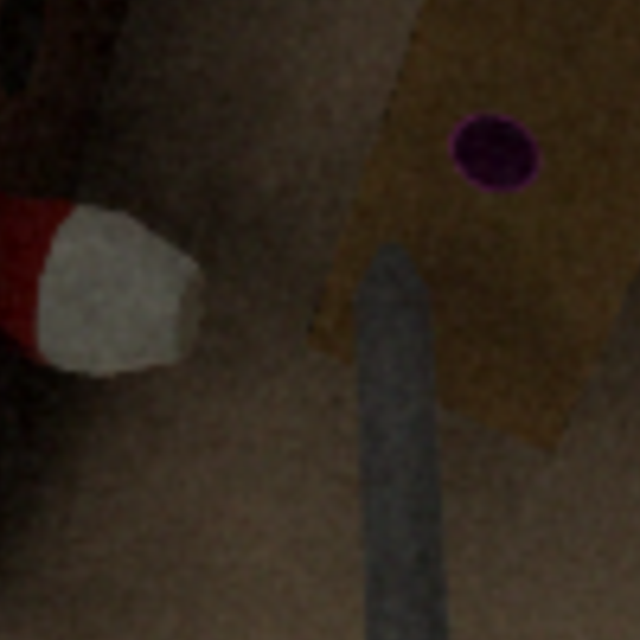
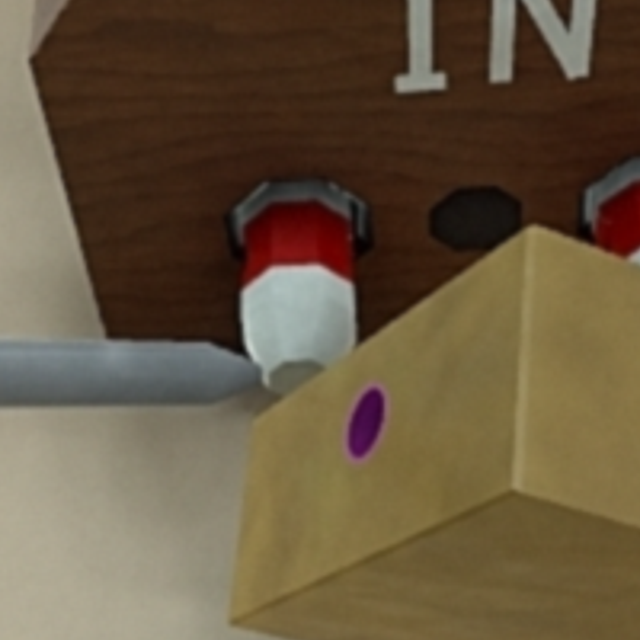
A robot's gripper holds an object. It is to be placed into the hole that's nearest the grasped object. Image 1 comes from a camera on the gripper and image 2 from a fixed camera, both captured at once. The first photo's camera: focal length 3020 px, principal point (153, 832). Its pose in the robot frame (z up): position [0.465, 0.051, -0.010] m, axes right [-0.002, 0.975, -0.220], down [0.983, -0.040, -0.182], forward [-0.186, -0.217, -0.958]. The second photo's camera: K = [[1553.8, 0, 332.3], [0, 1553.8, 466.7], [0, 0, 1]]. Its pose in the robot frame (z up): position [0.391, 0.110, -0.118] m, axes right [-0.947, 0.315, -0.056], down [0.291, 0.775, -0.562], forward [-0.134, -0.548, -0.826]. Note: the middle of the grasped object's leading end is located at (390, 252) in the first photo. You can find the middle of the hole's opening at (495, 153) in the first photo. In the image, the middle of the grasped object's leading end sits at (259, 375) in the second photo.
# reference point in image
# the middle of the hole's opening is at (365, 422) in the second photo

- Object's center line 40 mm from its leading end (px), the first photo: (405, 599)
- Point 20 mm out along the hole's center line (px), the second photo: (170, 363)
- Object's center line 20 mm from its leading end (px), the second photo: (69, 374)
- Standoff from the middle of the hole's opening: 9 mm
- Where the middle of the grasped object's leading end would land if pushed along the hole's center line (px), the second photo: (340, 400)
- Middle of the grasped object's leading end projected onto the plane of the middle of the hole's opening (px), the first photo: (424, 186)
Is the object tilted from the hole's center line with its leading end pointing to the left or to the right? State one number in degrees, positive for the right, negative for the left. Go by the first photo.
-18
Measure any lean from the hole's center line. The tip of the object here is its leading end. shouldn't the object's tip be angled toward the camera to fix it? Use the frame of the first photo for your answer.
yes
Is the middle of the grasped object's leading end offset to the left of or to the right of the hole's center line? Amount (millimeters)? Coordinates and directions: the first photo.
Left, 4 mm
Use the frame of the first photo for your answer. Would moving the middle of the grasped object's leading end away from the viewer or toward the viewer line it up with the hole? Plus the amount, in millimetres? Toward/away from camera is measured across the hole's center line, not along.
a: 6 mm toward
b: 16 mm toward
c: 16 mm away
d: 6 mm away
a
